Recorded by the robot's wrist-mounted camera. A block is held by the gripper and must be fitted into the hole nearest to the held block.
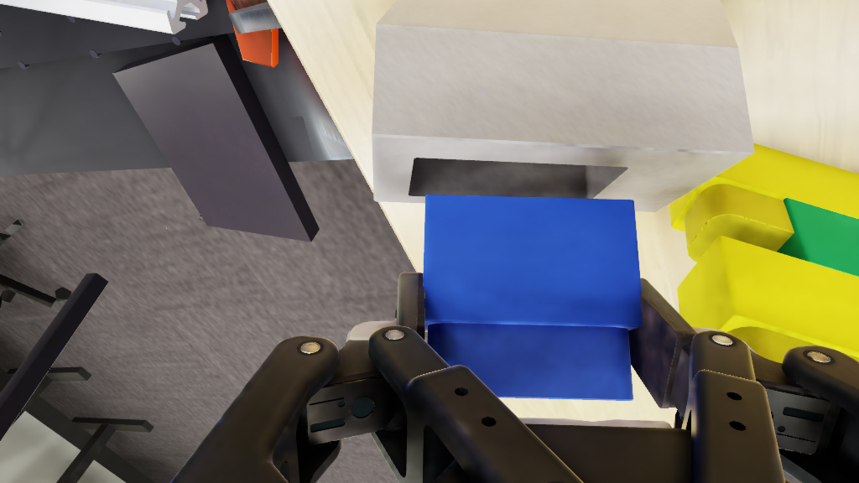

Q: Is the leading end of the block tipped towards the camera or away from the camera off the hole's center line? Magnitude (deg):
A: 1 degree away
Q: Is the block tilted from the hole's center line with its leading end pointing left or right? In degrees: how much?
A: 1 degree right
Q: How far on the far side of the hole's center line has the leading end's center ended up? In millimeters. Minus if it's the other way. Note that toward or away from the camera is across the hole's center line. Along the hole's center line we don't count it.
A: +2.4
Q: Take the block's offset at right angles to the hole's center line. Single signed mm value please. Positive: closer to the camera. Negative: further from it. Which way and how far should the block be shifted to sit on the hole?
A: 2.4
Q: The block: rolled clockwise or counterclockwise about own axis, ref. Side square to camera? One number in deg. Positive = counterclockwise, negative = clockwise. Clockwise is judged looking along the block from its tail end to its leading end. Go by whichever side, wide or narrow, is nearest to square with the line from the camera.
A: -10
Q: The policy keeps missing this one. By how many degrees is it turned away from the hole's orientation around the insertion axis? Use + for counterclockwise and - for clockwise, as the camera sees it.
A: 5°
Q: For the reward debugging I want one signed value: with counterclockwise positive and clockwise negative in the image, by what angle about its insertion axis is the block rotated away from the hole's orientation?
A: 5°
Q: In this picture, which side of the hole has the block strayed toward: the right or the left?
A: It has strayed toward the right.
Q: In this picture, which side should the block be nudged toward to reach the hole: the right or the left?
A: It should be nudged toward the left.
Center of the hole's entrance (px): [510, 182]
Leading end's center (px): [521, 213]
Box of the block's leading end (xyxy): [425, 194, 635, 229]
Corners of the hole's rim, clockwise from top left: [414, 157], [629, 167], [587, 203], [408, 195]
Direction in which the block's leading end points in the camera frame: [0.02, -0.96, 0.27]
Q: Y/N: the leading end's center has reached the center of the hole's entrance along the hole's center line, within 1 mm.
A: No
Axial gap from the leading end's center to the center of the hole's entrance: 10.0 mm
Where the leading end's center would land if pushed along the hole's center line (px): [520, 184]
